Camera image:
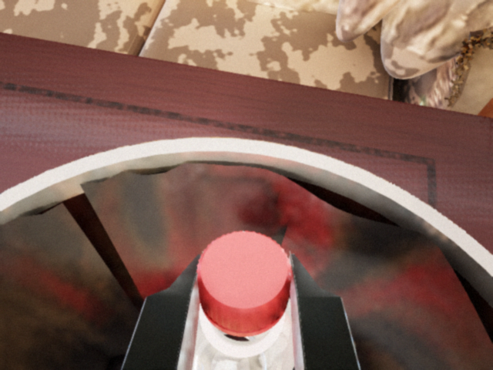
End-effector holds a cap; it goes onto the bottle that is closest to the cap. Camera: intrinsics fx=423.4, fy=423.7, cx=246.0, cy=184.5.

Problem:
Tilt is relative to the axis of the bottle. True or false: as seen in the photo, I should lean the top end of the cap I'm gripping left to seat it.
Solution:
False

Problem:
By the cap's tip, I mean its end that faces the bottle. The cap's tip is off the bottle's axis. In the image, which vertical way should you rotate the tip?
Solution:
Up

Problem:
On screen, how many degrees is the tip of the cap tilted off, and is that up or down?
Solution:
12°, down

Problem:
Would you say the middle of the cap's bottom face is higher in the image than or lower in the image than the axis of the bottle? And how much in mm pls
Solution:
2.2 mm higher

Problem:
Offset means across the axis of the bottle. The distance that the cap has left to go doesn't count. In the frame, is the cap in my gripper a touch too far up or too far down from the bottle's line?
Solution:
up
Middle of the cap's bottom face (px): [244, 293]
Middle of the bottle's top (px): [242, 310]
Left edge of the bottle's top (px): [198, 310]
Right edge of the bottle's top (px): [285, 311]
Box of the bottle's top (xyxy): [198, 269, 284, 356]
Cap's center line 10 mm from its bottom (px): [244, 279]
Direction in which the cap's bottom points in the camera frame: [0.00, 0.65, 0.76]
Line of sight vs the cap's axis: 27°
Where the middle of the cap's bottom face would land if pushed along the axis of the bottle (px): [241, 304]
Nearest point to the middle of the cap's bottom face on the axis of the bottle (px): [244, 299]
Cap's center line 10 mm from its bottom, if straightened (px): [245, 284]
